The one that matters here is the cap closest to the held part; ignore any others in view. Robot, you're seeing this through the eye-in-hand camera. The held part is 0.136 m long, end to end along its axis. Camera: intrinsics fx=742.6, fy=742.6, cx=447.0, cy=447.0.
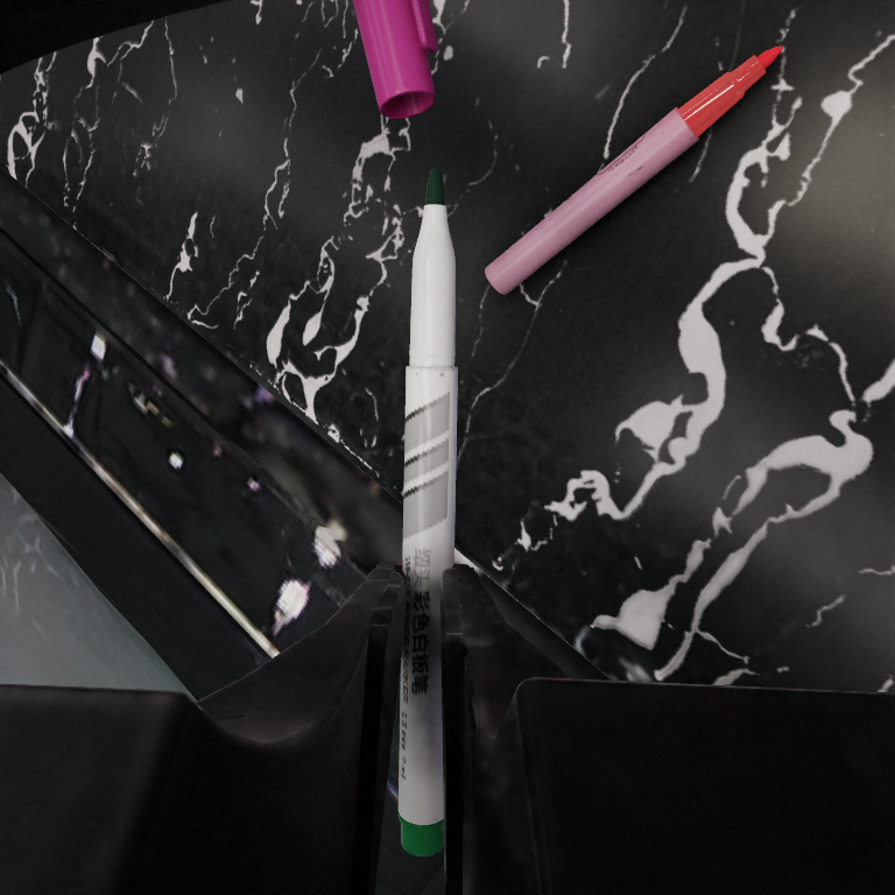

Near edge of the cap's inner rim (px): [405, 93]

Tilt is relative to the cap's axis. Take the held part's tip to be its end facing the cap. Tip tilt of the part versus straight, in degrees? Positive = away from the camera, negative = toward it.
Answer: -7°
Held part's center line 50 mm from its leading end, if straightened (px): [497, 435]
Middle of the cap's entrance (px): [408, 105]
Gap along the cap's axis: 0.0131 m

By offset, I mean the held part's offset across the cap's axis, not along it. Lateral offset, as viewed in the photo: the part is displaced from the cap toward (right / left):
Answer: Right
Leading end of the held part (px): [435, 167]
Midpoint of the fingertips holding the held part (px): [429, 553]
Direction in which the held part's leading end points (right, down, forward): [0.02, -0.99, -0.16]
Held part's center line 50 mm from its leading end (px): [430, 439]

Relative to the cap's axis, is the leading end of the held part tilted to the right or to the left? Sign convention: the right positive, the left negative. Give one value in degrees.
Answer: +15

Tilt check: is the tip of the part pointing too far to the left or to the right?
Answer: right
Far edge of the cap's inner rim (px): [410, 115]

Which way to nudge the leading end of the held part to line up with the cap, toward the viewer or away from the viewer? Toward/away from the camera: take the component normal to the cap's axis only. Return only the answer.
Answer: Away

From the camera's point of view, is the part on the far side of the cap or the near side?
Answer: The near side
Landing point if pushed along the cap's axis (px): [419, 96]
